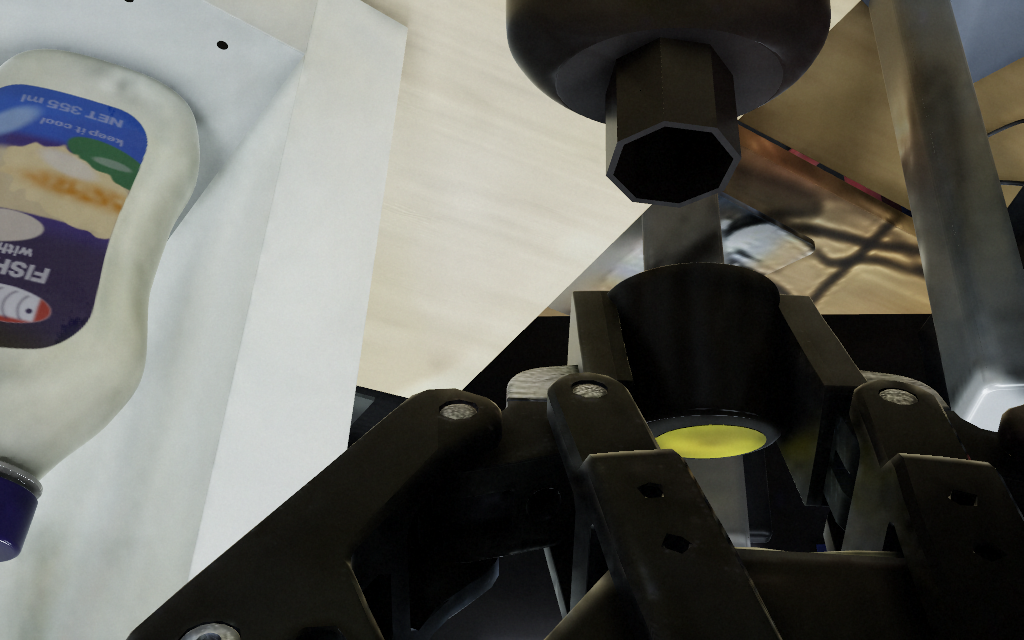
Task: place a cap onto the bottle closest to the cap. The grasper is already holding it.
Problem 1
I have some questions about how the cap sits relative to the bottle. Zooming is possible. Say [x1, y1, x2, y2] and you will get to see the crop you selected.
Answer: [470, 40, 920, 490]
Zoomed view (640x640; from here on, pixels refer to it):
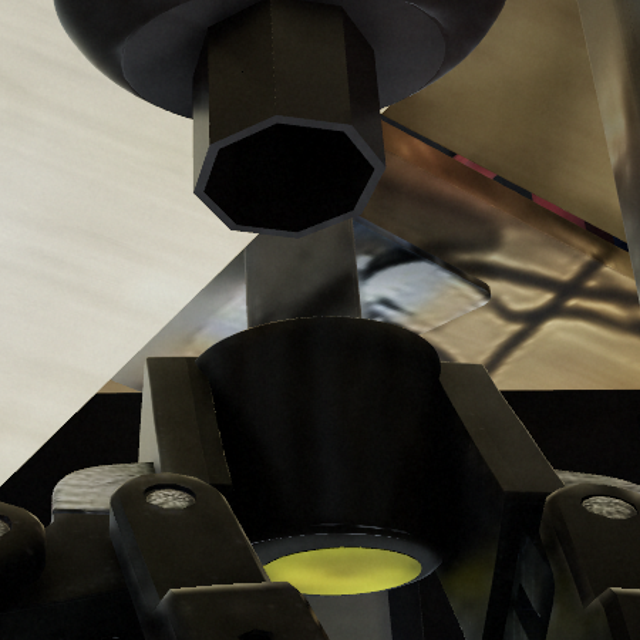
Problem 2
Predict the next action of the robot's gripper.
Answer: Swing the cap's back end 7° toward the viewer, pivoting on its leading end. Move the cap 1.8 mm to the left and 4.0 mm toward the viewer. Then guide it straight on.
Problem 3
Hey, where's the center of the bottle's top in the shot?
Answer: (288, 180)
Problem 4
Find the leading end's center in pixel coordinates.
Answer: (312, 373)
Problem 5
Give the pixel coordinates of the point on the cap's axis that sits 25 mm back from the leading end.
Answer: (324, 558)
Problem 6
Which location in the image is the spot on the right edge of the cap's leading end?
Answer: (439, 365)
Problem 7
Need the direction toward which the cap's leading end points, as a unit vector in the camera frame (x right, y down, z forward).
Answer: [0.02, -0.91, 0.42]
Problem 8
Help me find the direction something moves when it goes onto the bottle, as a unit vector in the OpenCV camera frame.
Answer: [0.05, -0.86, 0.51]
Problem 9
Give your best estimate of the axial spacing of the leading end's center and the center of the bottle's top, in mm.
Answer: 29.2 mm
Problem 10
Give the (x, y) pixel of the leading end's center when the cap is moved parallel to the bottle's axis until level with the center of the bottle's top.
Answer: (301, 197)
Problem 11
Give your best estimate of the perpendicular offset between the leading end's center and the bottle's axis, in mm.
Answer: 4.3 mm
